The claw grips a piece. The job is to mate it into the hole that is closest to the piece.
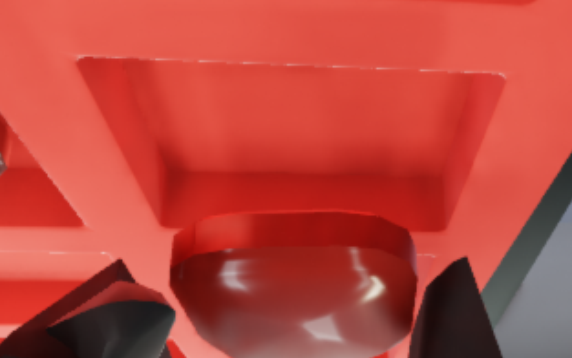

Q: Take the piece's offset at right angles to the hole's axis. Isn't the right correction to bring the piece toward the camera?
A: Yes
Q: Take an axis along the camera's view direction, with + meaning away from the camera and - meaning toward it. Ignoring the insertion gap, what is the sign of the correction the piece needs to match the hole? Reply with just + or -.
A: -
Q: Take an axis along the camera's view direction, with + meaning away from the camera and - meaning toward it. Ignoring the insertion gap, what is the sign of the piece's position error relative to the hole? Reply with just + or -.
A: +
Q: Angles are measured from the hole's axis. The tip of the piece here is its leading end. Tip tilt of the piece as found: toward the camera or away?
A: As found, the tip is tilted 6° away from the camera.
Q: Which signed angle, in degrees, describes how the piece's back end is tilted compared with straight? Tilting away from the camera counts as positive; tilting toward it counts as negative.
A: -6°
